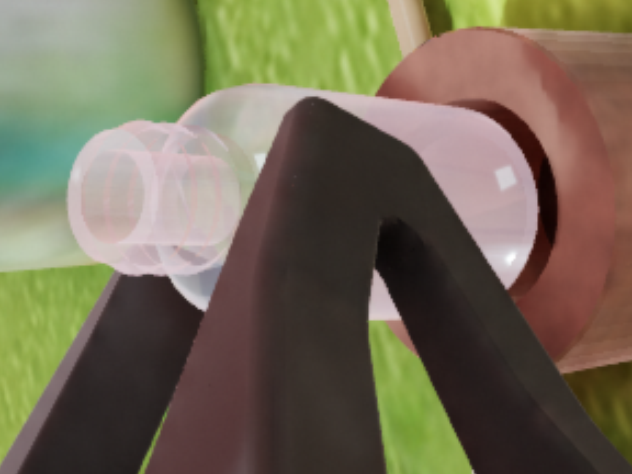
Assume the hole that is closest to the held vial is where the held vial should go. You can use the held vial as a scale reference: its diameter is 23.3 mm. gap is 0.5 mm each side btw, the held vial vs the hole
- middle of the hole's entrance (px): [472, 205]
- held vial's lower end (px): [461, 212]
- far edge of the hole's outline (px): [394, 211]
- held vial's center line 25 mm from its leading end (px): [313, 205]
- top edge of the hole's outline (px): [464, 97]
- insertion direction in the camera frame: [0.68, 0.00, 0.74]
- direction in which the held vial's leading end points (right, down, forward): [0.61, 0.08, 0.79]
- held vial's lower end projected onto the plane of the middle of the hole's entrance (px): [470, 211]

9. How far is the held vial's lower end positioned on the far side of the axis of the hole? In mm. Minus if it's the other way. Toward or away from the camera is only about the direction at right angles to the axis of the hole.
0.4

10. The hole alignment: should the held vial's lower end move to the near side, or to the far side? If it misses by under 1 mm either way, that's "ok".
ok

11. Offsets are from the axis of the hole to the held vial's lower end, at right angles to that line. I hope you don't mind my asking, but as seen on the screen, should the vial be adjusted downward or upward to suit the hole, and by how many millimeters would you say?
Upward, 0.7 mm

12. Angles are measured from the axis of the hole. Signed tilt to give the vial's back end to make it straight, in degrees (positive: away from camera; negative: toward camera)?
+5°

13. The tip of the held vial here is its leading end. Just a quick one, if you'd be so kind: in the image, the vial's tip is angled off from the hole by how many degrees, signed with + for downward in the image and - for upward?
+4°

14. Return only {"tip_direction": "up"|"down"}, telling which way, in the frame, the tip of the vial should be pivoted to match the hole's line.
{"tip_direction": "up"}
